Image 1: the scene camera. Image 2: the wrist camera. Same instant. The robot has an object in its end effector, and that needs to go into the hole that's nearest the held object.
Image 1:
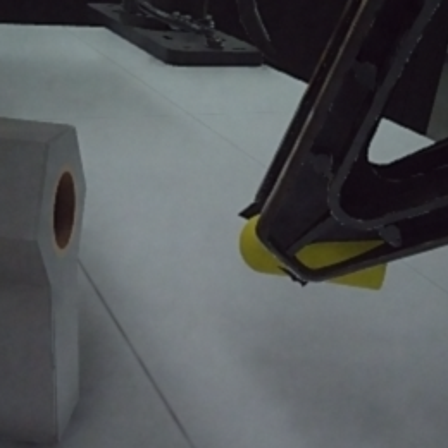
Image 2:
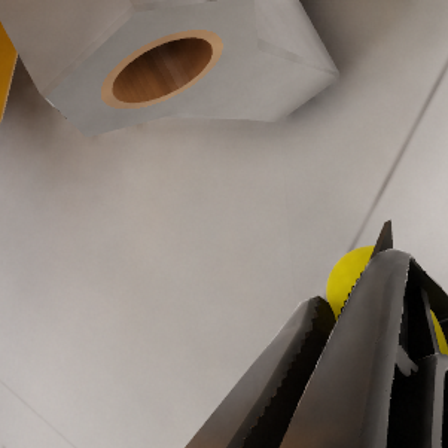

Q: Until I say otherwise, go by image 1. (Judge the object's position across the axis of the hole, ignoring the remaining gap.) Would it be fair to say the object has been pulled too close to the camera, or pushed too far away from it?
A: pushed
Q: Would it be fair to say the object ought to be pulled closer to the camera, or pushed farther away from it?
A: pulled
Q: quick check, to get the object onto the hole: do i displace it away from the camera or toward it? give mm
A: toward the camera, 9.1 mm
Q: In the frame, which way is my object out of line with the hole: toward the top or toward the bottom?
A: bottom
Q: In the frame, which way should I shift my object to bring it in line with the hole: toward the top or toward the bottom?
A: top
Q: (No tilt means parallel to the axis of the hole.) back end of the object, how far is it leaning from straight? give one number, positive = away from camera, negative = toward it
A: -5.8°
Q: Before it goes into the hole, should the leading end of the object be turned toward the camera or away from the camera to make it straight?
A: toward
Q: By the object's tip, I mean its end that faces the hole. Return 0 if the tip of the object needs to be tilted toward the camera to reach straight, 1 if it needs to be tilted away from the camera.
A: 0
